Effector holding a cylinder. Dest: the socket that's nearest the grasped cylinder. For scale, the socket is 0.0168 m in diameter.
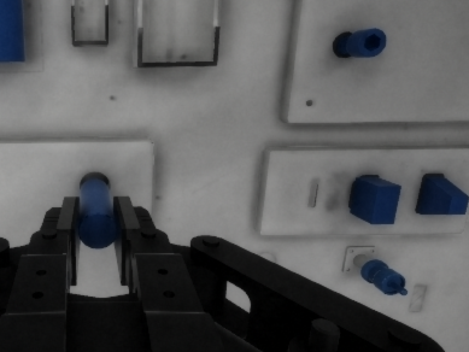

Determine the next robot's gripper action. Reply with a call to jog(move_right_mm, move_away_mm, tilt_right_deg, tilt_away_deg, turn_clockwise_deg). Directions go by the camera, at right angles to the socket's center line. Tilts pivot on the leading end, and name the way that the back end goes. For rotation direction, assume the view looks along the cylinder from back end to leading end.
jog(0.3, -2.3, 0, 1, 0)

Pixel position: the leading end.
(94, 192)

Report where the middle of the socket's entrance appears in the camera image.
(94, 186)

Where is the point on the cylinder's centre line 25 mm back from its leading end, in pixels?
(95, 209)

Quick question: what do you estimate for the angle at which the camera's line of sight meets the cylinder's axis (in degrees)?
18

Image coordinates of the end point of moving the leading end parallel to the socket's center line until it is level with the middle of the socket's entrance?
(94, 190)

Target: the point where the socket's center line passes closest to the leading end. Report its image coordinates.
(94, 188)
